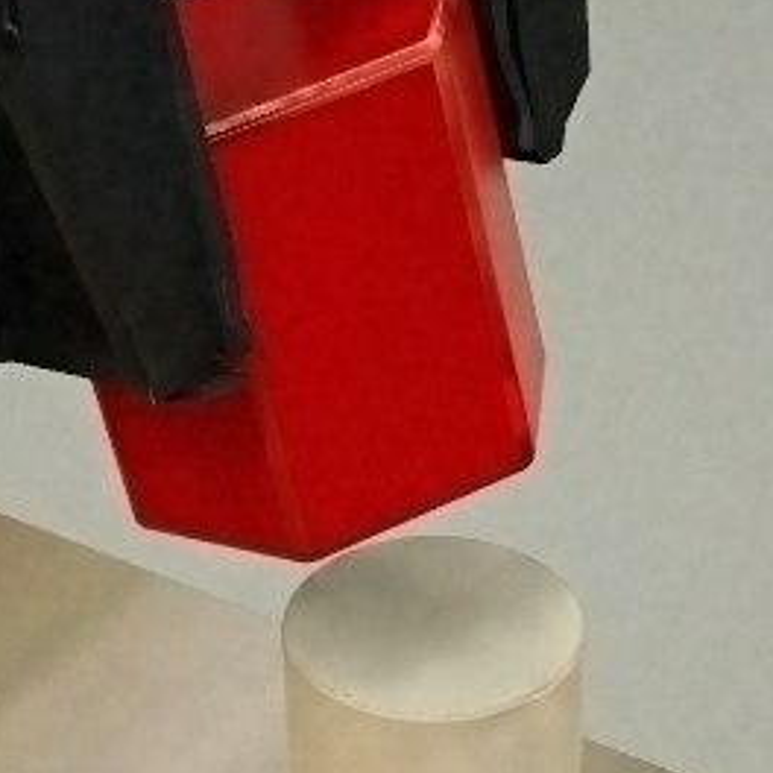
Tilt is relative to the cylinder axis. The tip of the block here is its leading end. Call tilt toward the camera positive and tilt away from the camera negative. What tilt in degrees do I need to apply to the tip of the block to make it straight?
-6°
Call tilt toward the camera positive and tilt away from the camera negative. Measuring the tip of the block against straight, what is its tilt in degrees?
+6°
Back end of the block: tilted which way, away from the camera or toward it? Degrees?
Away from the camera, 6°
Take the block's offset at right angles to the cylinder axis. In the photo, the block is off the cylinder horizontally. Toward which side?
The left side
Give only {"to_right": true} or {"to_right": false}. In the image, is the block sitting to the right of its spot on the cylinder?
{"to_right": false}
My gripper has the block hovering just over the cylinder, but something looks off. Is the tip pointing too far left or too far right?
Too far right.
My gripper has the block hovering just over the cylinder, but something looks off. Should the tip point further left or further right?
Further left.
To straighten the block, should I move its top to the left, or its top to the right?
Top to the right
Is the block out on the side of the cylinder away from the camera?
Yes
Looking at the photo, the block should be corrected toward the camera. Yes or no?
Yes
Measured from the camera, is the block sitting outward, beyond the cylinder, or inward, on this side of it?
Outward
